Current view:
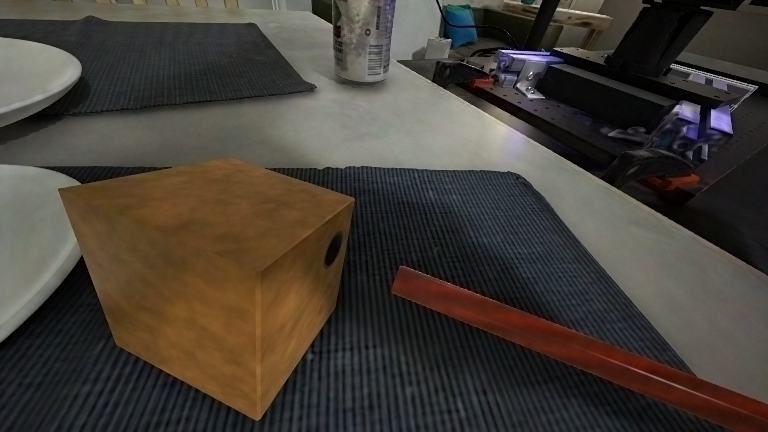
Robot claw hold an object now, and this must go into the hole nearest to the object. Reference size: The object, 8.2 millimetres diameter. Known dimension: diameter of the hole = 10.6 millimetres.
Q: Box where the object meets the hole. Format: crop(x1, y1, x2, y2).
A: crop(270, 150, 500, 380)
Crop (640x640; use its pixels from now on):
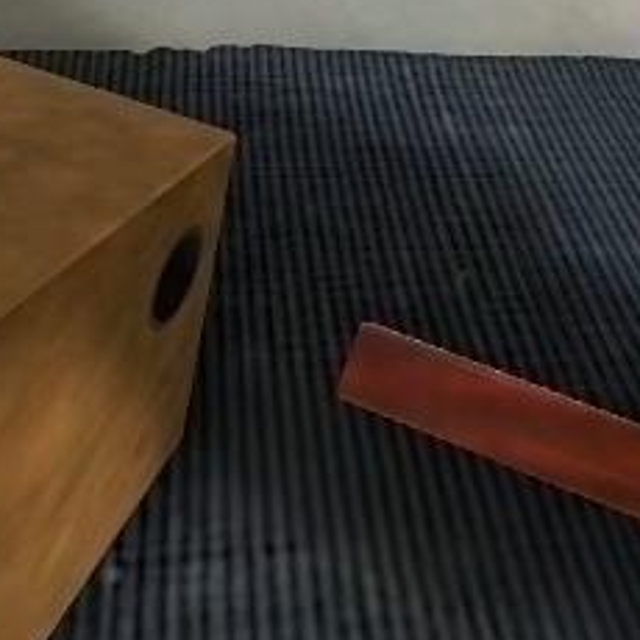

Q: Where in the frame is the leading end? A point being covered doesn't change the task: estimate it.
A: [350, 357]

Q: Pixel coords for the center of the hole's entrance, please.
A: [177, 278]

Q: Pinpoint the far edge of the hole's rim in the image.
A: [190, 283]

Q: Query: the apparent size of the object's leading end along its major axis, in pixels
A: 81

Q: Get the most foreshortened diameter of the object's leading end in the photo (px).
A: 5

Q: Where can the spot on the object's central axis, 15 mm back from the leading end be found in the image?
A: [490, 412]

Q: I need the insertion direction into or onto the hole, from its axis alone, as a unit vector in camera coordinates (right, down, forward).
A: [-0.93, -0.31, 0.18]

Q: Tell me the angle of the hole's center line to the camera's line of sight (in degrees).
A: 72

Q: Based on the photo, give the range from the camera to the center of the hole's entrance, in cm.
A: 8.0 cm

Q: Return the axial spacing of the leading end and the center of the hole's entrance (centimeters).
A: 2.12

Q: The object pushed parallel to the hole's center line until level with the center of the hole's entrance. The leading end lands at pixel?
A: [167, 288]

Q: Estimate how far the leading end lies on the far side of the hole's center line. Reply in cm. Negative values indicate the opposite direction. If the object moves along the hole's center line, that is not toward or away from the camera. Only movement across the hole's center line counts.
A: -0.18

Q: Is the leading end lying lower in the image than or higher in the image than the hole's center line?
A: lower

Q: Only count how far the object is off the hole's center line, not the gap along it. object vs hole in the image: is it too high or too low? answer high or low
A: low
